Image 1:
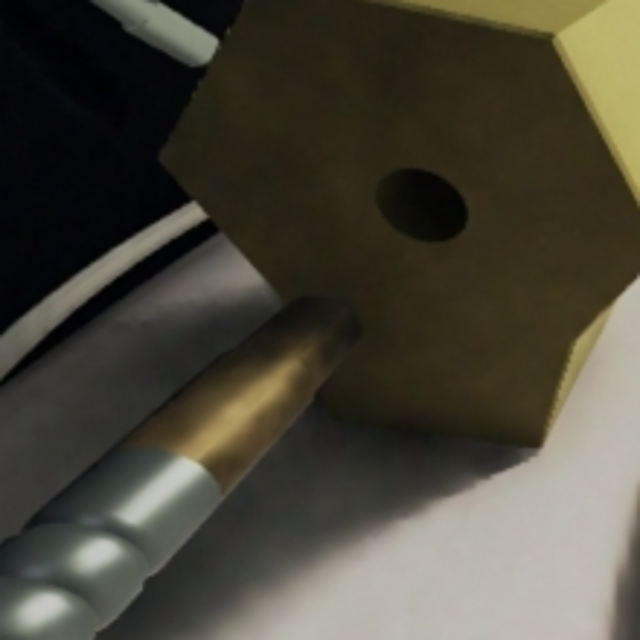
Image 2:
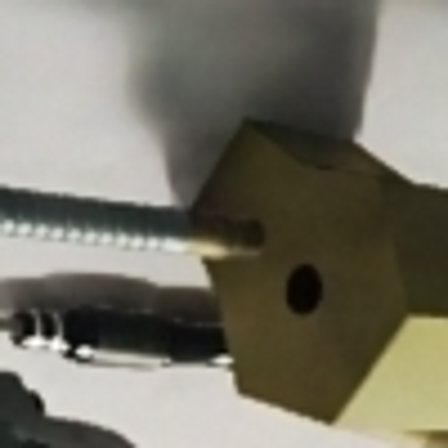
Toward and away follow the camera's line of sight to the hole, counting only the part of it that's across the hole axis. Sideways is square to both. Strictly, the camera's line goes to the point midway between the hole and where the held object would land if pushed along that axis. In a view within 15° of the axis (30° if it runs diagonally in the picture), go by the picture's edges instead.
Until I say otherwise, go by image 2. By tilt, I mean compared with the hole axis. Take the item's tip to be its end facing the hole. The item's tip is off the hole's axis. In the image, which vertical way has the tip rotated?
Up

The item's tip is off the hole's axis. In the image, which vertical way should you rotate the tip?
Down

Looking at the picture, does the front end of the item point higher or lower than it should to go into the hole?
higher

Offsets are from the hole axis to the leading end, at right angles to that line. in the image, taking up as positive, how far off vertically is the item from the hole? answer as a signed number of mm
+8.3 mm

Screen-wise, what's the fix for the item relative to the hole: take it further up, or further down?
Take it further down on the screen.

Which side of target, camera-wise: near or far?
Far.

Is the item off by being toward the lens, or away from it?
Away from the lens, 5.0 mm.
